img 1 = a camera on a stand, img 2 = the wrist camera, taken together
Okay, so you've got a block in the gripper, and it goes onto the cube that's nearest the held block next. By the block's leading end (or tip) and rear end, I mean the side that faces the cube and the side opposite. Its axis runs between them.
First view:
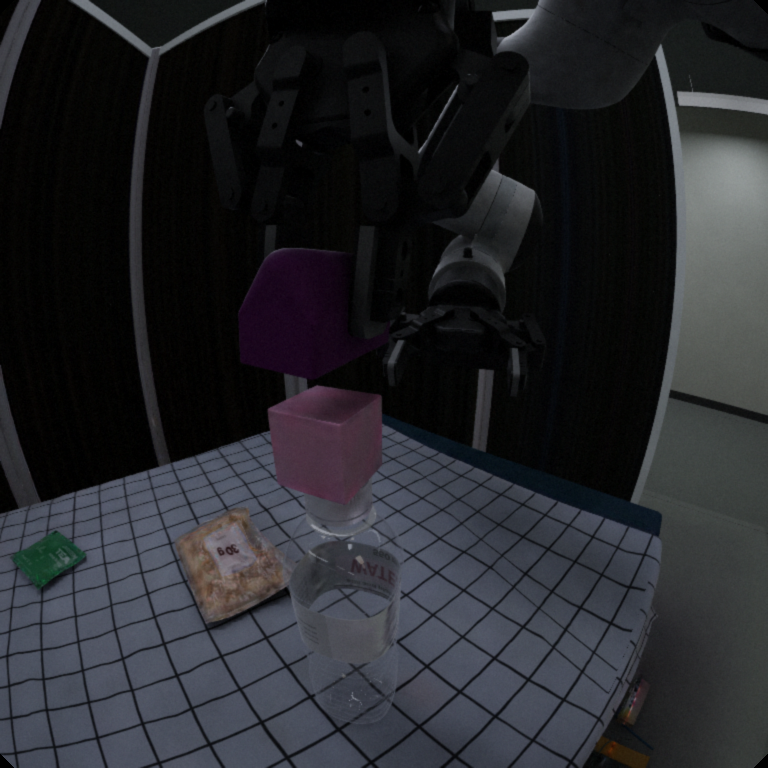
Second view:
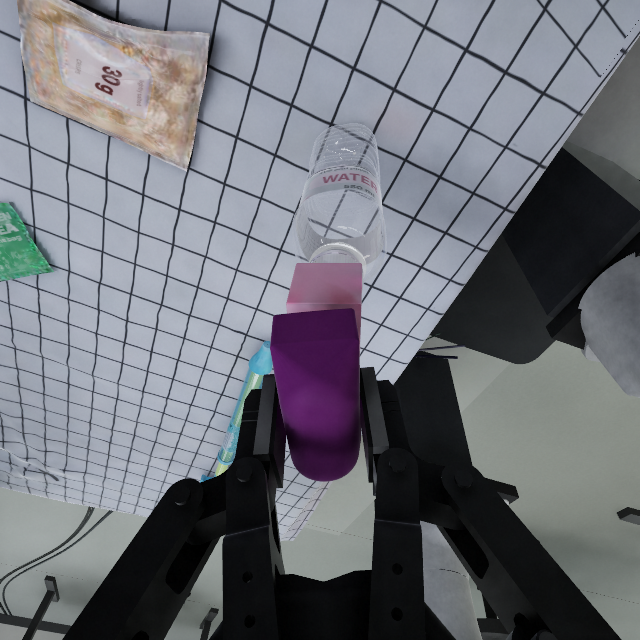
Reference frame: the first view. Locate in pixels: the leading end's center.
(322, 350)
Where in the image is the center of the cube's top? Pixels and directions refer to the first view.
(326, 401)
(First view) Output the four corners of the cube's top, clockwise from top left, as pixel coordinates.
(265, 408), (315, 384), (383, 393), (341, 424)
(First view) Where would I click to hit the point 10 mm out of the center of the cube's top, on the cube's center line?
(325, 377)
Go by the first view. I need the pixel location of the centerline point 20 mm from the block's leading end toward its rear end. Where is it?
(325, 299)
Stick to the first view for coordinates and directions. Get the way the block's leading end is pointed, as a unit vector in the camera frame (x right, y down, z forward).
[-0.09, 0.94, 0.34]
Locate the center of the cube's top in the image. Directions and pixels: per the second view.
(324, 334)
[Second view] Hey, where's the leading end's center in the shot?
(319, 366)
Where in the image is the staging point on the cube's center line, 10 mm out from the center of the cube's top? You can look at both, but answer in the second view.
(322, 349)
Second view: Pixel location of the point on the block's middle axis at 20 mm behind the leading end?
(320, 405)
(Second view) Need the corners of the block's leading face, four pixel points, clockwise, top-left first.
(272, 313), (354, 307), (357, 409), (291, 413)
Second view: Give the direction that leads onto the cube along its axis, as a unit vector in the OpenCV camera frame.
[0.08, -0.64, 0.76]
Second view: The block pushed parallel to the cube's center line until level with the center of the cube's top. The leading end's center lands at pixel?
(323, 334)
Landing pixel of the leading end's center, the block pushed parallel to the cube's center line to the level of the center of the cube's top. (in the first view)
(324, 401)
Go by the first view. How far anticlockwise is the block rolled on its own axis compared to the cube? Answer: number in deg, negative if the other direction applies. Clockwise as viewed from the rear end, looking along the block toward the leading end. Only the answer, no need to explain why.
1.7
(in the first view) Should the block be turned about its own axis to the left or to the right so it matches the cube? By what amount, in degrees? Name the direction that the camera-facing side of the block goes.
left, 1.7°
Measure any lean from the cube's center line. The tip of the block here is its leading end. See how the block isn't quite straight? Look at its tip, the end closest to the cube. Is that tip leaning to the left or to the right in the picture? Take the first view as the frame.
Left
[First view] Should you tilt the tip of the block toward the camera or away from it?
toward
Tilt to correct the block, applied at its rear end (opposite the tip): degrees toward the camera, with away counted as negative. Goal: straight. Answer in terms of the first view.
-3.8°
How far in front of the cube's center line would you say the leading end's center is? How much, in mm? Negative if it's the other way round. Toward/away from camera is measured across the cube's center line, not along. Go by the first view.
-0.2
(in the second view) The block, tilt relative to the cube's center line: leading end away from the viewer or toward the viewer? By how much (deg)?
toward, 0.2°
